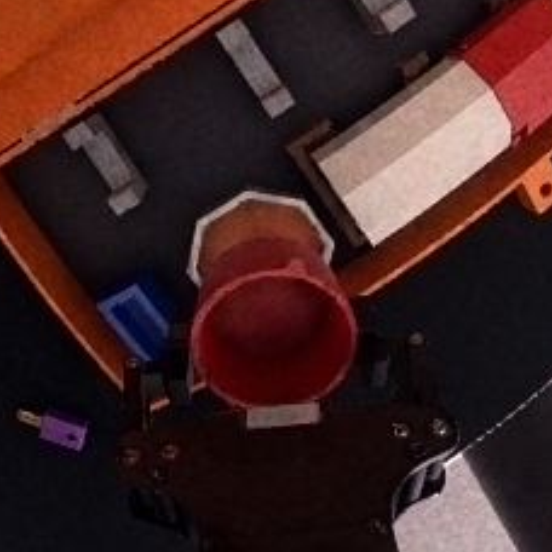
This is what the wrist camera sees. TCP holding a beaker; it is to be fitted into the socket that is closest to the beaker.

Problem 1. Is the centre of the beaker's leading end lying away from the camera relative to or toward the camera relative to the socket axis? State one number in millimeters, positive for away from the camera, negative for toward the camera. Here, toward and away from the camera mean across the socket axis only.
0.6
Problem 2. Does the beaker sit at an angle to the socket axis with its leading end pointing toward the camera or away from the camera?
Away
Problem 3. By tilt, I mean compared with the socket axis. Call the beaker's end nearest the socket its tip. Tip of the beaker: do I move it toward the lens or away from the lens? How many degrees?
Toward the lens, 6°
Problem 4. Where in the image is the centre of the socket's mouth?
(261, 260)
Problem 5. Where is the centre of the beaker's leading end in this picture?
(268, 300)
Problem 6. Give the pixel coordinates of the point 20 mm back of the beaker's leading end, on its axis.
(271, 319)
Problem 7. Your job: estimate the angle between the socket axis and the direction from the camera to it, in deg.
24
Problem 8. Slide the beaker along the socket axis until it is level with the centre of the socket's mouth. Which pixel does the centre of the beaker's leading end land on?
(262, 260)
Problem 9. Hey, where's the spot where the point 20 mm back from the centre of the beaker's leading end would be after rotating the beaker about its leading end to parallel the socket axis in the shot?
(272, 324)
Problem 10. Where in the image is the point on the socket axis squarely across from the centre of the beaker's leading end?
(267, 299)
